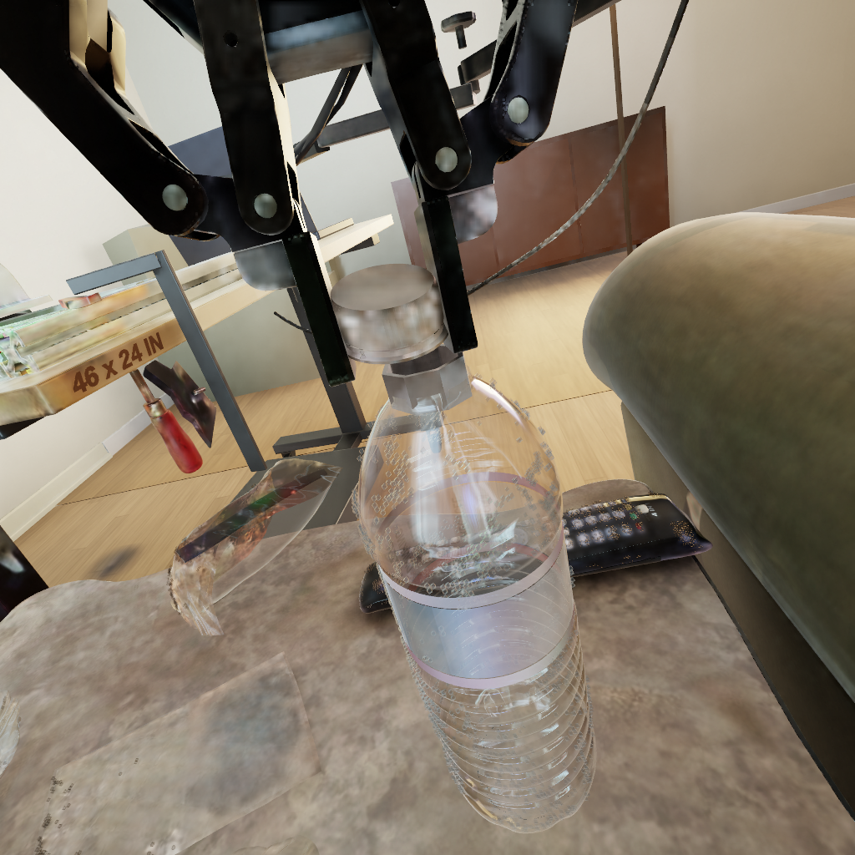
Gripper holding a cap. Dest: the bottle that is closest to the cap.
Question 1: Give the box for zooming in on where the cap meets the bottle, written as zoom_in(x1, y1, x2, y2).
zoom_in(300, 240, 530, 470)
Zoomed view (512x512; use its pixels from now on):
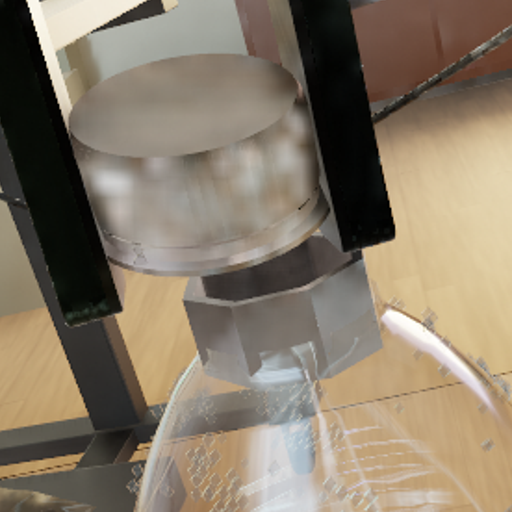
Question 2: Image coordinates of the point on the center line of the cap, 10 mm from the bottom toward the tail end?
(196, 134)
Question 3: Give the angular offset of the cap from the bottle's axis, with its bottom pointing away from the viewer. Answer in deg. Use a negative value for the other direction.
15
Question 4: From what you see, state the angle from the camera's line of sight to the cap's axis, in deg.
60°
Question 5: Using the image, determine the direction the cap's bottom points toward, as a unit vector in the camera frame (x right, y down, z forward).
[0.11, 0.75, 0.65]
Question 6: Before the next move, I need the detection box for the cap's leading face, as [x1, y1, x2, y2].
[87, 149, 333, 279]
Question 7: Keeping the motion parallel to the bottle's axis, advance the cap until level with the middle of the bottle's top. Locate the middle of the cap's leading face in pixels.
(230, 283)
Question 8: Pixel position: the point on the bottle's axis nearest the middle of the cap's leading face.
(253, 192)
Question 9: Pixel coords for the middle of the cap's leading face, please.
(209, 209)
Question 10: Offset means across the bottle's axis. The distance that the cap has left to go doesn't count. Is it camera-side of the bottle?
Yes.
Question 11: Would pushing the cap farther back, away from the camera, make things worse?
No
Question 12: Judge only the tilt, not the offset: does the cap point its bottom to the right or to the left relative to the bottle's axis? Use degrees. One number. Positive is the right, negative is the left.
-5
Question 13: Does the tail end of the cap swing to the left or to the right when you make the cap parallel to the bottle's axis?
left
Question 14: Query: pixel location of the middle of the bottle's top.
(272, 266)
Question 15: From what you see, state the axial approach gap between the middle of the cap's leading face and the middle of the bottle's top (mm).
9.9 mm
